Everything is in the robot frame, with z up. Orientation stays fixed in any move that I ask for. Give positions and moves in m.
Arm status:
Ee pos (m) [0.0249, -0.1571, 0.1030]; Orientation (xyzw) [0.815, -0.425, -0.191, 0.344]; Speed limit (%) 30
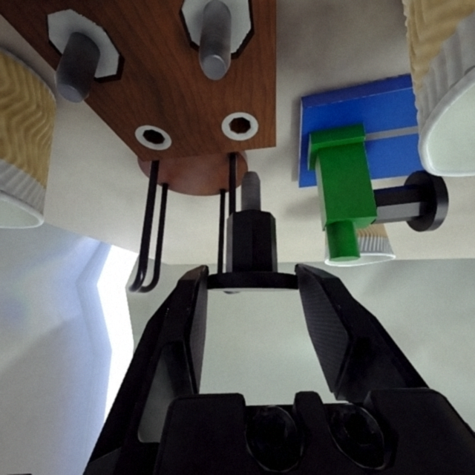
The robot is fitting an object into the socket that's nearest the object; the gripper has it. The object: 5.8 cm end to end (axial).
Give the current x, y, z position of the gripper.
[0.0249, -0.1571, 0.1030]
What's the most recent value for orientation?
[0.815, -0.425, -0.191, 0.344]
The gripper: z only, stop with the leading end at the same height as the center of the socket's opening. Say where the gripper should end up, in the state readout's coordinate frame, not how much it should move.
[0.0249, -0.1571, 0.0728]
